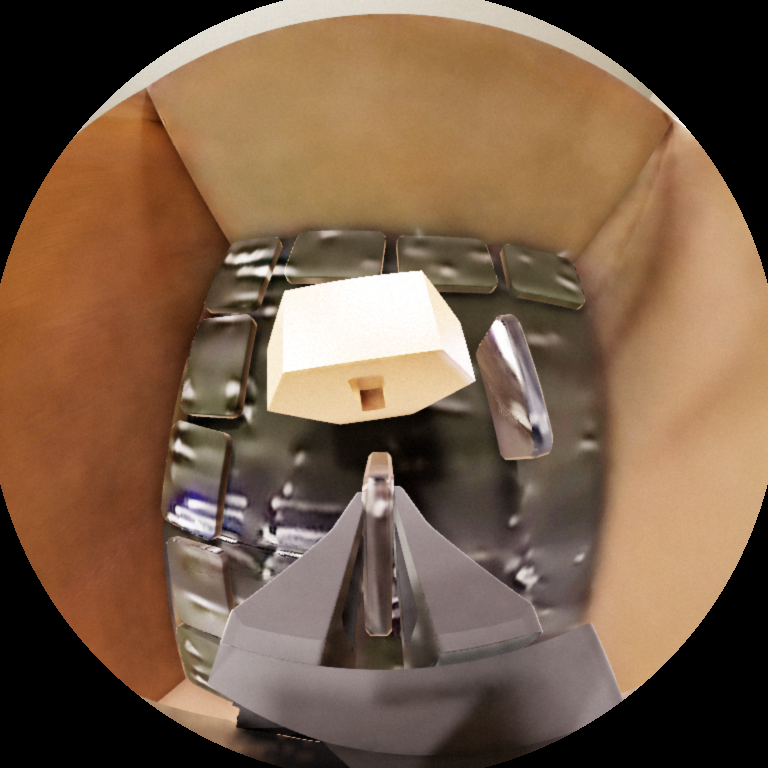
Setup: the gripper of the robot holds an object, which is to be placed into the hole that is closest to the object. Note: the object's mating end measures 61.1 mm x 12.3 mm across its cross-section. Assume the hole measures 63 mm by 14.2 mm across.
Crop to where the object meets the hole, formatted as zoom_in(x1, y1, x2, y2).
zoom_in(200, 320, 580, 700)
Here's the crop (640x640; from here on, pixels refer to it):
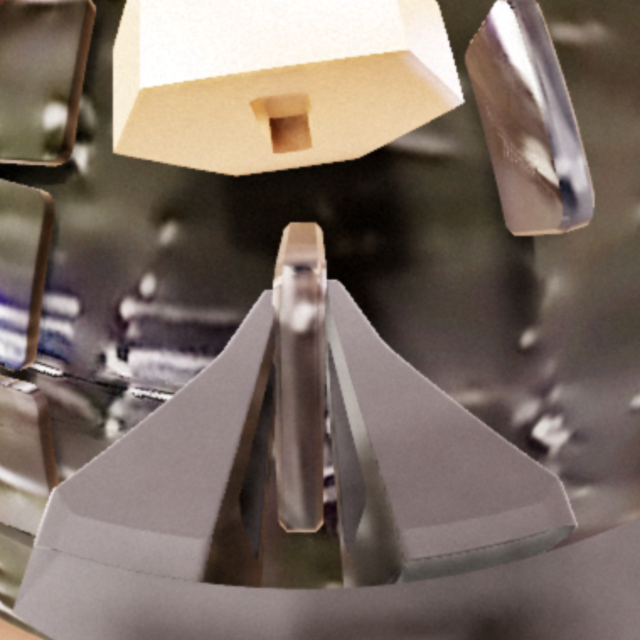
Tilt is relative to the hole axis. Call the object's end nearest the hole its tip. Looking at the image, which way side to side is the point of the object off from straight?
Right
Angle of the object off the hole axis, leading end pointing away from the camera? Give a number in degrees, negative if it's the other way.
-14
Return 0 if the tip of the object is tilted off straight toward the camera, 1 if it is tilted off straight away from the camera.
0
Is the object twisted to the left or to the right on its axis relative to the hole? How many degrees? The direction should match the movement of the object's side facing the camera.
0°
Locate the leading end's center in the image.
(302, 237)
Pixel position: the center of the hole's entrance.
(287, 129)
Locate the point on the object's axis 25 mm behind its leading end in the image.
(302, 320)
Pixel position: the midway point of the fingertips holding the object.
(301, 302)
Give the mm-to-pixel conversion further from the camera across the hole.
0.9
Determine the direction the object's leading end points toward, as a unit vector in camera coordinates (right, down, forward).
[0.00, -1.00, 0.05]
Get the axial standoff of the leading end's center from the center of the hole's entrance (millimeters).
30.5
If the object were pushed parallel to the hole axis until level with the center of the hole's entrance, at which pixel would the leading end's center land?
(287, 130)
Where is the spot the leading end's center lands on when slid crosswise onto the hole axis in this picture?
(302, 236)
